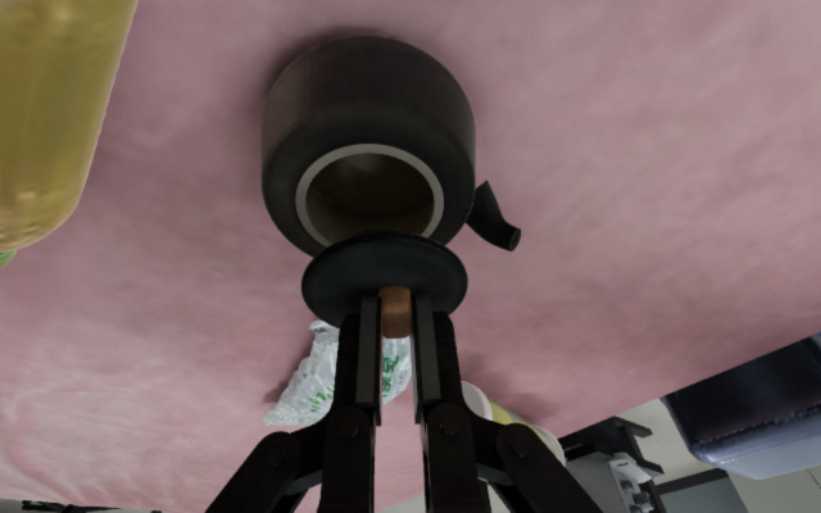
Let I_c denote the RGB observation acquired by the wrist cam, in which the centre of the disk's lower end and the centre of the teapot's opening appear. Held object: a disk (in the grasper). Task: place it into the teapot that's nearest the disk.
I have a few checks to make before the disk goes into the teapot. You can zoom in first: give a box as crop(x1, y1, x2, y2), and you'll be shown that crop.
crop(210, 110, 540, 440)
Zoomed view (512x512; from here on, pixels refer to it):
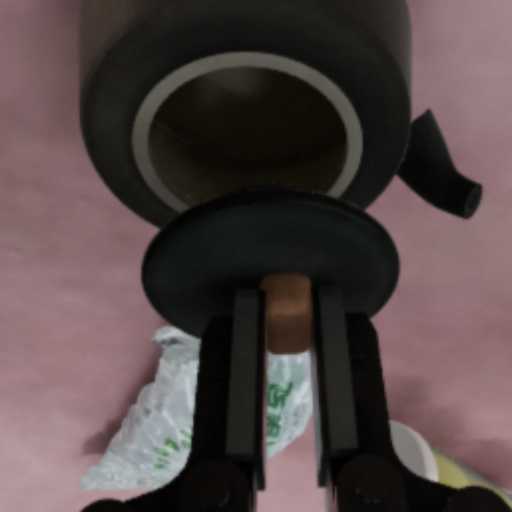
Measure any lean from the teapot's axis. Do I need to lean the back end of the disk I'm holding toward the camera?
Yes.
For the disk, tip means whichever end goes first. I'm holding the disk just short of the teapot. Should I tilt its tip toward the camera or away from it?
Away from the camera.
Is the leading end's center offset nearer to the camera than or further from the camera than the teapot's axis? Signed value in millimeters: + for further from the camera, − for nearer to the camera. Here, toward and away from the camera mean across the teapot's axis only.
12
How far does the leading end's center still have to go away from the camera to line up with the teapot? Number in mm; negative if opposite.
-12
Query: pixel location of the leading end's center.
(271, 242)
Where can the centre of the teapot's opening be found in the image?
(249, 153)
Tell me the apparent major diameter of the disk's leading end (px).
170 px
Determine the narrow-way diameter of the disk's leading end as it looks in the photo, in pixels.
109 px
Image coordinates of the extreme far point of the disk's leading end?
(270, 291)
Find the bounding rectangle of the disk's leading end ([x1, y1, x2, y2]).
[185, 182, 355, 291]
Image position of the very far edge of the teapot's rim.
(251, 222)
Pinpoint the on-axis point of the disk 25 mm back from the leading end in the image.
(274, 328)
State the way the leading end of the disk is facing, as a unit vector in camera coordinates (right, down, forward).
[-0.07, -0.76, 0.65]
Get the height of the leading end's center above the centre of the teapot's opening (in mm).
20 mm
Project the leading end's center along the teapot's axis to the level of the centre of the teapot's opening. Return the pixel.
(269, 187)
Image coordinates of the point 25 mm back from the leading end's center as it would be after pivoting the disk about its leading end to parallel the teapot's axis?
(273, 326)
